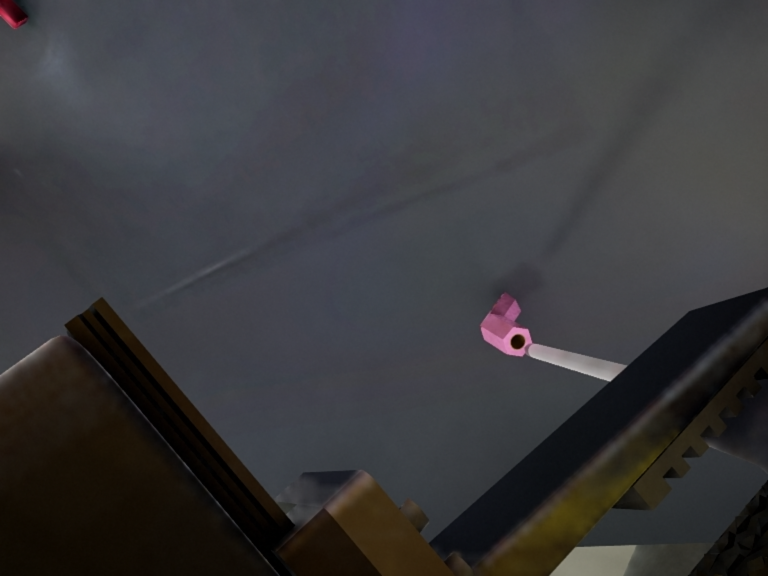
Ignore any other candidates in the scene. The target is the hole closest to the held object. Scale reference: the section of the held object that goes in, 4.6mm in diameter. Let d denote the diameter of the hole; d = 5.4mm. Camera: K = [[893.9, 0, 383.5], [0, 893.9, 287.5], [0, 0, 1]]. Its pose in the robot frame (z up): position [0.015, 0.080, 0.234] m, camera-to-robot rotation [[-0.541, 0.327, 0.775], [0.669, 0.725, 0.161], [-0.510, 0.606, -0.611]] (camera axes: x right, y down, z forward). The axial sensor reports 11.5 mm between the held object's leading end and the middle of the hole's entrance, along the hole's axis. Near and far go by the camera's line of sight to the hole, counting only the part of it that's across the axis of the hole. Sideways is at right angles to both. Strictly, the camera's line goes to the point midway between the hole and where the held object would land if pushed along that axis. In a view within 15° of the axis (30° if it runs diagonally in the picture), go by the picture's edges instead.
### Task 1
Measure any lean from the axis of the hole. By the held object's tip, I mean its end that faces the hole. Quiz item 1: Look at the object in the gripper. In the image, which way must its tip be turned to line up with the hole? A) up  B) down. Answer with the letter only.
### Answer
A
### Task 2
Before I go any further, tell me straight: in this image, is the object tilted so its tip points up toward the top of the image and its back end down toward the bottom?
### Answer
No
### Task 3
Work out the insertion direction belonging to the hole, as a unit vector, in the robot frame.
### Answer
[0.82, -0.13, -0.56]
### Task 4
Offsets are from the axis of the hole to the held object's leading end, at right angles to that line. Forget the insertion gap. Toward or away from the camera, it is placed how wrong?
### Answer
Too much toward the camera
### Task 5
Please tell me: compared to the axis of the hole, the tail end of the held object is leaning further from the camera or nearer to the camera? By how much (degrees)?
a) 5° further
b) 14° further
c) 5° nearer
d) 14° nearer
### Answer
d
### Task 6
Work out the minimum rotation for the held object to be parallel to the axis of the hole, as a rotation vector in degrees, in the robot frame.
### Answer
[-9, -1, -12]
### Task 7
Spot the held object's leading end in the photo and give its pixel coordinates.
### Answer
(526, 348)
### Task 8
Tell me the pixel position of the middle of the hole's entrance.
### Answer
(517, 341)
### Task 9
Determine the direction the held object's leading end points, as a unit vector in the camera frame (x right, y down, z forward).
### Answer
[-0.06, 0.01, 1.00]
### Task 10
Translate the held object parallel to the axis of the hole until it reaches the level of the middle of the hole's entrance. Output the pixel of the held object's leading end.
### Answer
(513, 340)
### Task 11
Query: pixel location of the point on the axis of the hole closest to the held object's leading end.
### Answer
(530, 349)
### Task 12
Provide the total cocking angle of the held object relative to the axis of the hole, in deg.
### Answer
15°
